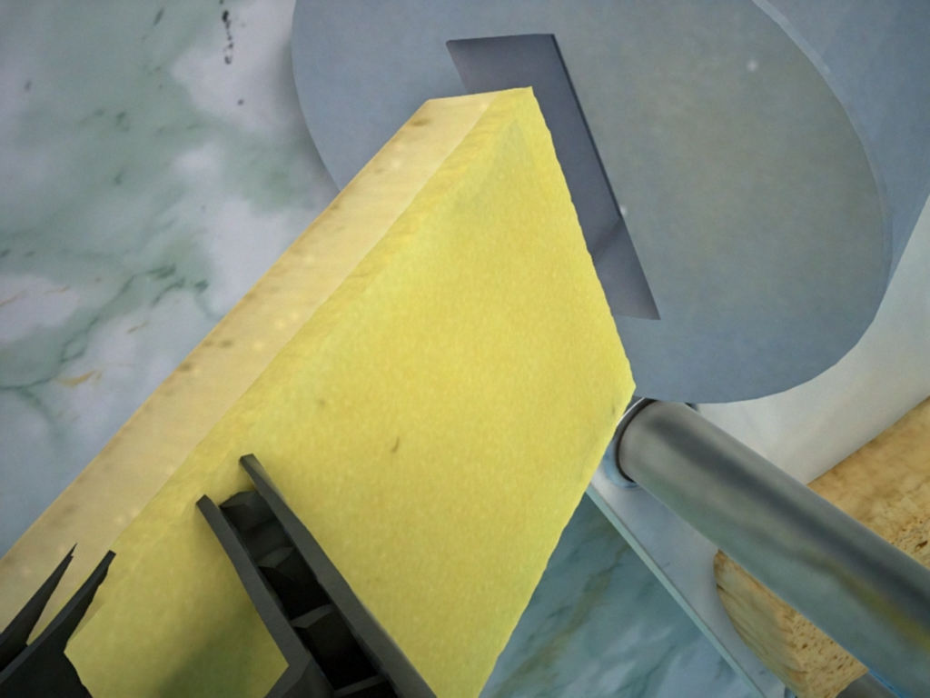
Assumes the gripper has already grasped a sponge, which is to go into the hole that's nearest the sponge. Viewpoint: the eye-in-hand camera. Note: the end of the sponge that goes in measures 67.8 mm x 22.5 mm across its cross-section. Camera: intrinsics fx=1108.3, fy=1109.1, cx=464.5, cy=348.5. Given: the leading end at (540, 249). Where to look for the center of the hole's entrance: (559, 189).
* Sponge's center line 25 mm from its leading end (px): (480, 337)
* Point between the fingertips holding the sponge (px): (288, 599)
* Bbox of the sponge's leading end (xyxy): [428, 84, 637, 386]
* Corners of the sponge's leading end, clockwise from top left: (428, 94), (535, 84), (637, 386), (543, 379)
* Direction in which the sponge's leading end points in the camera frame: [0.45, -0.65, 0.60]
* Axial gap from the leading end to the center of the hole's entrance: 16 mm
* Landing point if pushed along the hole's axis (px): (579, 191)

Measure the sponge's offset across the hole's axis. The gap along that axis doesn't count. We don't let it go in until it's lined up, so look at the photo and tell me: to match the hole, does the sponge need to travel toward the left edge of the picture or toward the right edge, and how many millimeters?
Toward the left edge, 3 mm

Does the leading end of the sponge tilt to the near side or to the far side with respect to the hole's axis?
Far side

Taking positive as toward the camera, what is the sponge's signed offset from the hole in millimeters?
+3 mm

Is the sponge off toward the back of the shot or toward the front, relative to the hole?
Toward the front

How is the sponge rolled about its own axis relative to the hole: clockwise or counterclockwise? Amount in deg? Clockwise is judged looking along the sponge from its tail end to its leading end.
1 degree counterclockwise

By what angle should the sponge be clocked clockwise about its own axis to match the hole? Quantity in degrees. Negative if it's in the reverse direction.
1
